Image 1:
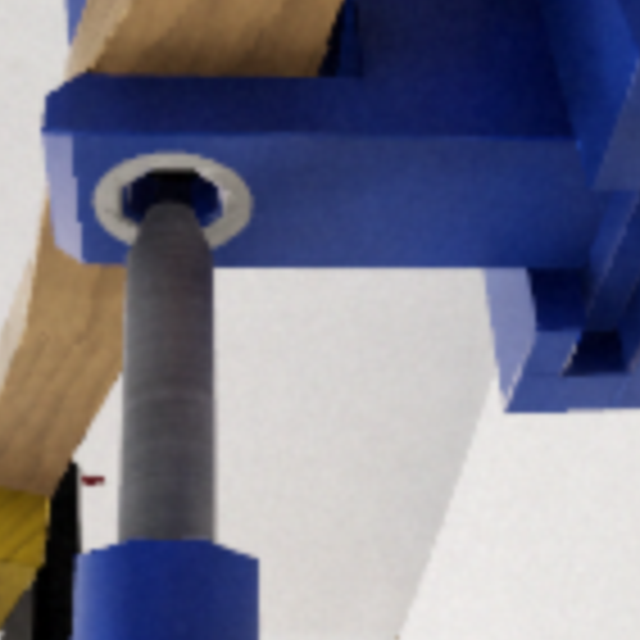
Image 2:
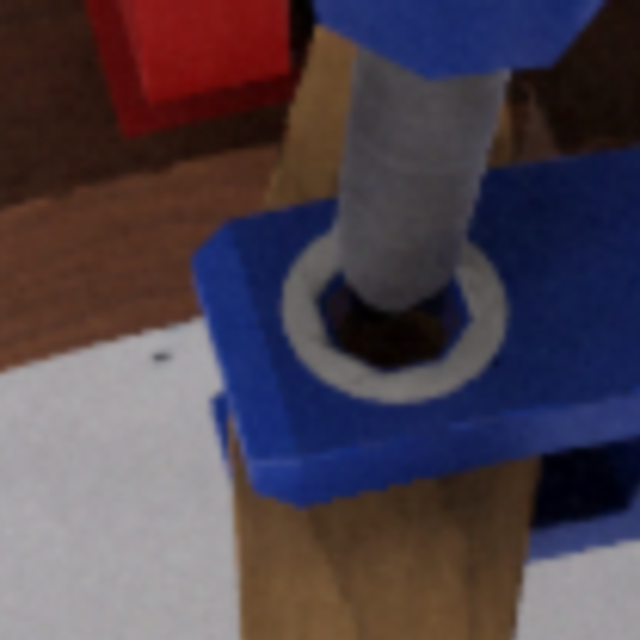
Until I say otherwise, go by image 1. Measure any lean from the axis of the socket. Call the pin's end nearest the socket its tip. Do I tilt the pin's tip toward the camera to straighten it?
No.

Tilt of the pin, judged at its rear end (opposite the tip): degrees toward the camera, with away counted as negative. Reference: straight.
-4°

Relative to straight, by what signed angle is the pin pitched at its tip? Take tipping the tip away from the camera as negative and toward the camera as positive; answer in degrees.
+4°

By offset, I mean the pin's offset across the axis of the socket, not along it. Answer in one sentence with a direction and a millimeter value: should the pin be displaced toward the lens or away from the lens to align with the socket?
It should be displaced 0.8 mm away from the lens.
